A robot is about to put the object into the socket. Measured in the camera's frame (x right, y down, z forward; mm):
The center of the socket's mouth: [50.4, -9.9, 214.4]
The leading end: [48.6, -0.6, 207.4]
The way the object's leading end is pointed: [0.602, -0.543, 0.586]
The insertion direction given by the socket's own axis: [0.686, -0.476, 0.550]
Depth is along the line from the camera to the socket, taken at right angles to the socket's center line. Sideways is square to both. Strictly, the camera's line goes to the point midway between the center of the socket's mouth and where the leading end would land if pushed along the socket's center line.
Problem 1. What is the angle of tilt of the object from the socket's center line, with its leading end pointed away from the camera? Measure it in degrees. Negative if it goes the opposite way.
1.7
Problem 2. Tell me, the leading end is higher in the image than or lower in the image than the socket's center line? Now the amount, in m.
lower, 0.007 m
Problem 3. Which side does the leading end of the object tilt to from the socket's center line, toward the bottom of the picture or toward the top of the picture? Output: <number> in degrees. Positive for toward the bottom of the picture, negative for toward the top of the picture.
-6.2
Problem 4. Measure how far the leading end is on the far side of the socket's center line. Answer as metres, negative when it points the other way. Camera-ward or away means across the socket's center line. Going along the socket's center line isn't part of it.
-0.001
